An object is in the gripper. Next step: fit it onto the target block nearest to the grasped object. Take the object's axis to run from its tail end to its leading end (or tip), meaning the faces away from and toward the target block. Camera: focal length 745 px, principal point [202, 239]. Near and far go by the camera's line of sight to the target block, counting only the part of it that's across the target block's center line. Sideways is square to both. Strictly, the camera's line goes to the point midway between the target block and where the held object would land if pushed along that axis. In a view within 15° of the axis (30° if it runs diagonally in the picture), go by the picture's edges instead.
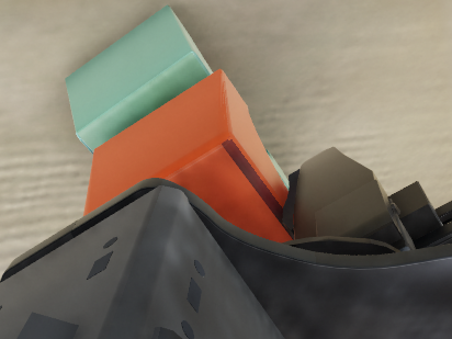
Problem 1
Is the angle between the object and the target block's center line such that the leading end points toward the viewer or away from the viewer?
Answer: Away
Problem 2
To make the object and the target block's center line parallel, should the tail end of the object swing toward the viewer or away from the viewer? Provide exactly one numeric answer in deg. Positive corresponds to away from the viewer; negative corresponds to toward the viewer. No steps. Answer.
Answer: 6
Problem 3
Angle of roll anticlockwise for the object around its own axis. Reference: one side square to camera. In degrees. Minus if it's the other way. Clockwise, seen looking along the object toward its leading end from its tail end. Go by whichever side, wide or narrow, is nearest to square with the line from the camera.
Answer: 25
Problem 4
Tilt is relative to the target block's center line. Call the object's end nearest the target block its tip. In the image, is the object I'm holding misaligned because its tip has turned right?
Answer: Yes
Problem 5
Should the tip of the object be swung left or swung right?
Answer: It should be swung left.
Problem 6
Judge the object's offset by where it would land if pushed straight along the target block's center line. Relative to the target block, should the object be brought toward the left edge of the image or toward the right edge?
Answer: It should be brought toward the left edge.
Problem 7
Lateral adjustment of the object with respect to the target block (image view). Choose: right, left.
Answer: Left
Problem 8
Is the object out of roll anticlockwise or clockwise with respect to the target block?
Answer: Anticlockwise
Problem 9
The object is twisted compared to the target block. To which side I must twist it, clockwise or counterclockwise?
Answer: Clockwise
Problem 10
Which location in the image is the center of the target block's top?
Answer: [207, 187]
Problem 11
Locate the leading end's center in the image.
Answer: [235, 212]
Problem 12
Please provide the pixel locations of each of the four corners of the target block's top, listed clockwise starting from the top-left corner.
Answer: [72, 135], [194, 49], [319, 230], [217, 294]
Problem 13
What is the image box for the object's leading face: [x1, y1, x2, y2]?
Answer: [93, 66, 361, 326]
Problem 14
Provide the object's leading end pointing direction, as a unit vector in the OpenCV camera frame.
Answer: [-0.04, -0.57, 0.82]
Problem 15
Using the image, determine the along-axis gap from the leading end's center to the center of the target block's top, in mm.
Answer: 12.1 mm
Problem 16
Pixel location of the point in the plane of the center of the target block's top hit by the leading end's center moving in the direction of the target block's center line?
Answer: [221, 182]
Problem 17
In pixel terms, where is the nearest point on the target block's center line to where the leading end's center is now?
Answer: [220, 216]
